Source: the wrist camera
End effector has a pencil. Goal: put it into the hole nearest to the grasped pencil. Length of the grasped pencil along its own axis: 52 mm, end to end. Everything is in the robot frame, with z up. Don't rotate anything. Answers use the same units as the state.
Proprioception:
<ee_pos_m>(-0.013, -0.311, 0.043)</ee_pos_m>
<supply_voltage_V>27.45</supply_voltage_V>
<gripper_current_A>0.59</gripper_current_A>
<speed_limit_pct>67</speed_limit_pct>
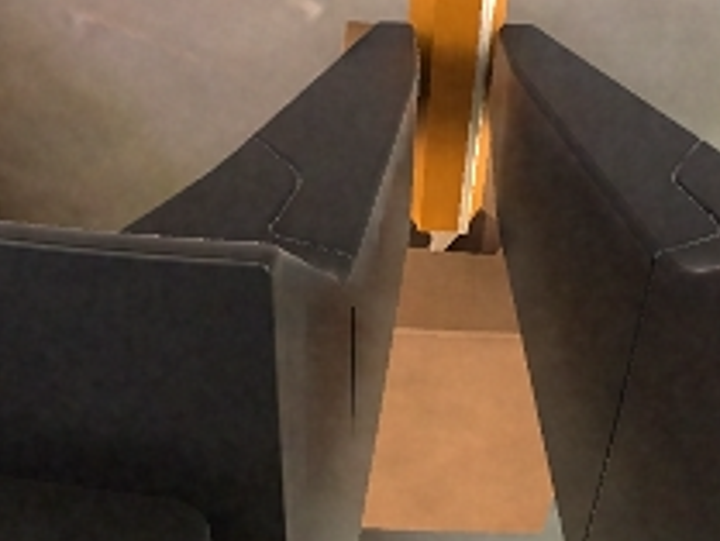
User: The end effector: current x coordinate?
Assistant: -0.013
